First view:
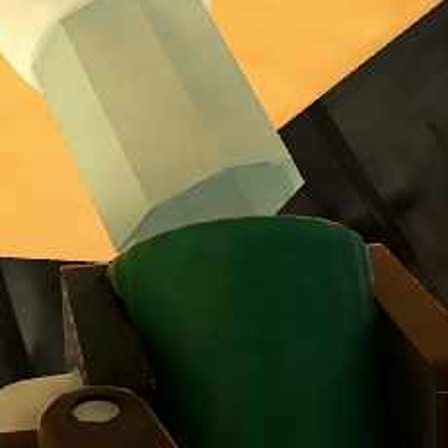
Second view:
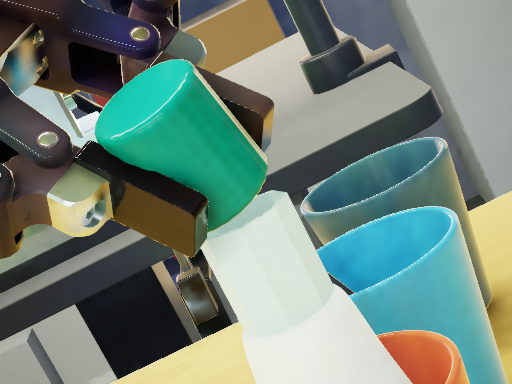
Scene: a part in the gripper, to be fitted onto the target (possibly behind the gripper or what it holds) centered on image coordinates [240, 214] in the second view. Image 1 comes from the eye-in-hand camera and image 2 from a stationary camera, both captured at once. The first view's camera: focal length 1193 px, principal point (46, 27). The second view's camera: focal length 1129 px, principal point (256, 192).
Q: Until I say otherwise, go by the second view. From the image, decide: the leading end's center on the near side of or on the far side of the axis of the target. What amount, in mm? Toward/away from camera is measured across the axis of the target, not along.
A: Far side, 2 mm

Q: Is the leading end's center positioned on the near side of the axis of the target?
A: No

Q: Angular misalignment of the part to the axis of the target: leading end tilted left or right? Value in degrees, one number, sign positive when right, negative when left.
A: 10

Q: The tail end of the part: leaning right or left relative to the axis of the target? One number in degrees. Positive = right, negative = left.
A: -10

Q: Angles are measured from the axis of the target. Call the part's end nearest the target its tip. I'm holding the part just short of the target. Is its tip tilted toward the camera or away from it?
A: Away from the camera.
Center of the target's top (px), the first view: (212, 217)
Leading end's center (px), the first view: (234, 254)
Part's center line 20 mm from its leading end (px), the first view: (255, 408)
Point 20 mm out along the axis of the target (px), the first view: (280, 347)
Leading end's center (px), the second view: (219, 195)
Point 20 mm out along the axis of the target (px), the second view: (208, 152)
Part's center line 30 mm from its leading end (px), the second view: (158, 119)
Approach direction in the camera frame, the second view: [0.44, 0.87, 0.22]
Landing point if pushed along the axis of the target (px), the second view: (231, 217)
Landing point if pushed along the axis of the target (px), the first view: (210, 208)
